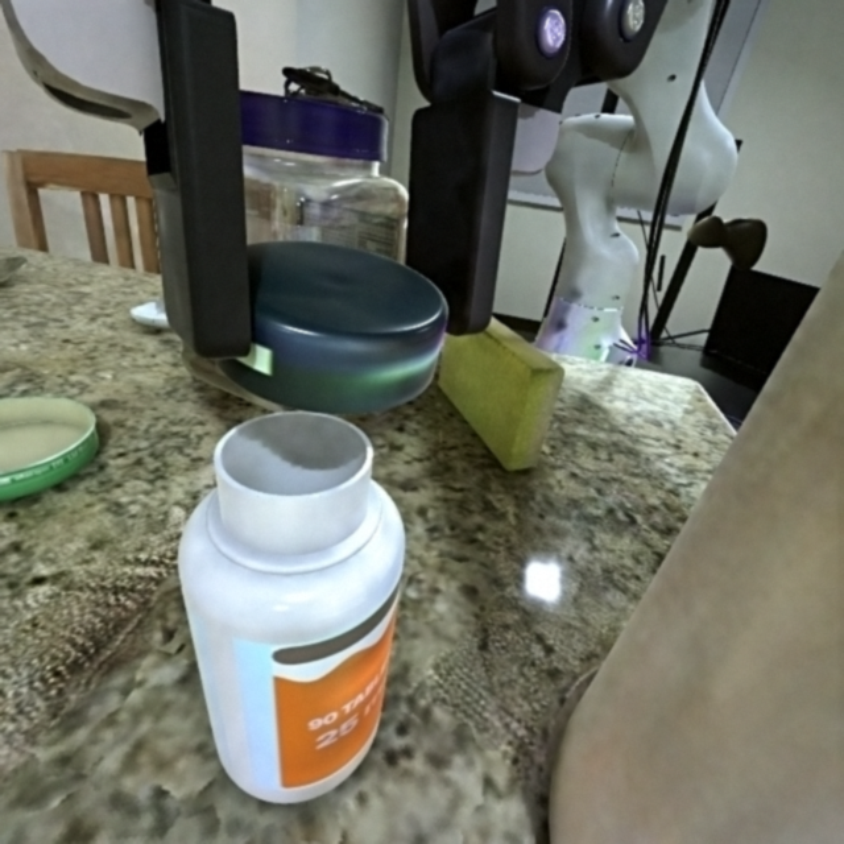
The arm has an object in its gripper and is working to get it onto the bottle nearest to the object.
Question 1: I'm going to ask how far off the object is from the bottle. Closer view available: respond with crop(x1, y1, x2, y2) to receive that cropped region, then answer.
crop(180, 170, 540, 530)
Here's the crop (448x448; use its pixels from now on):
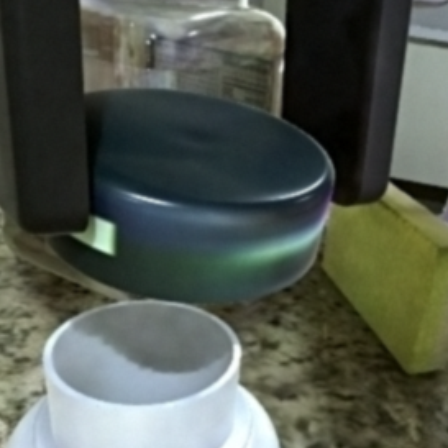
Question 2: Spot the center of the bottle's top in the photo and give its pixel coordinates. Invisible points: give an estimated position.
(146, 347)
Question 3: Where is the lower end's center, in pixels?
(185, 223)
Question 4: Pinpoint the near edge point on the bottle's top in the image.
(143, 411)
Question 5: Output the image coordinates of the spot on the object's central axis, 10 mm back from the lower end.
(192, 161)
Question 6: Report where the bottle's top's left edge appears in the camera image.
(43, 348)
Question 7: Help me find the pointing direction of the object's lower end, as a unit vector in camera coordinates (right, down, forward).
[-0.21, 0.78, 0.59]
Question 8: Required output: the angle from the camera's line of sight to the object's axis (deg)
60°
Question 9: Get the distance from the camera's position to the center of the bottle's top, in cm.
9.8 cm
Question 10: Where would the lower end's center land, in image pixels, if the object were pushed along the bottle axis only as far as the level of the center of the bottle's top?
(183, 346)
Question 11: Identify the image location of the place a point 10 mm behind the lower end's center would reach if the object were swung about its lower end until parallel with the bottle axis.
(187, 157)
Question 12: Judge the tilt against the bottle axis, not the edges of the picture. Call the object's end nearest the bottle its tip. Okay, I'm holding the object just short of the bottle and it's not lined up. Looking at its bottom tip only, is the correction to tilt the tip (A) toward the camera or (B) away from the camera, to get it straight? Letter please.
A
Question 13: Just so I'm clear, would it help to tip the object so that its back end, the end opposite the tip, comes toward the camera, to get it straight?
No
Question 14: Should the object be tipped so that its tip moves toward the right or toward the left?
Its tip should move toward the right.
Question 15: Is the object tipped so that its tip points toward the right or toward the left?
Its tip points toward the left.
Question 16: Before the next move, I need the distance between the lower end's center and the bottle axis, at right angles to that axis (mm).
6 mm
